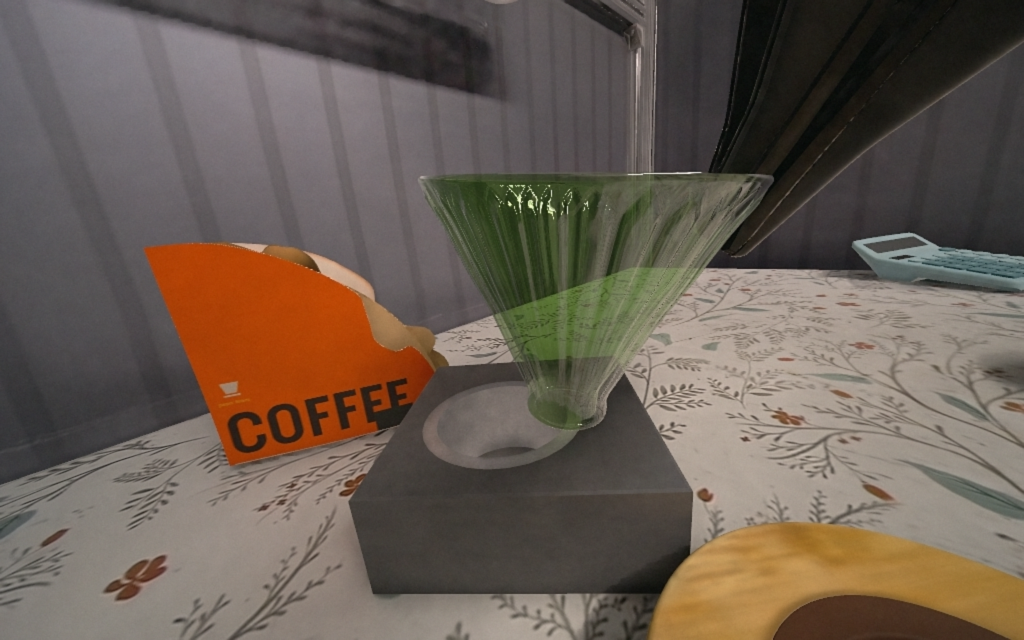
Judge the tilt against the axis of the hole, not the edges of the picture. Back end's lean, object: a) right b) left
a

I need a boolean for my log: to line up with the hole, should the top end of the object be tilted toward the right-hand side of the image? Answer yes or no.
no

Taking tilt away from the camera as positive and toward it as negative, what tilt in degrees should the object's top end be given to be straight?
+5.2°

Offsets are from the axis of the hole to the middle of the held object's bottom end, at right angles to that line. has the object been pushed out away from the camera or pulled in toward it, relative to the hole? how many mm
pulled in toward the camera, 2.5 mm

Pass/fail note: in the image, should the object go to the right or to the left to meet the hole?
To the left

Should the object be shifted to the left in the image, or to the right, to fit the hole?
It should be shifted to the left.

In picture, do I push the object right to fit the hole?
No
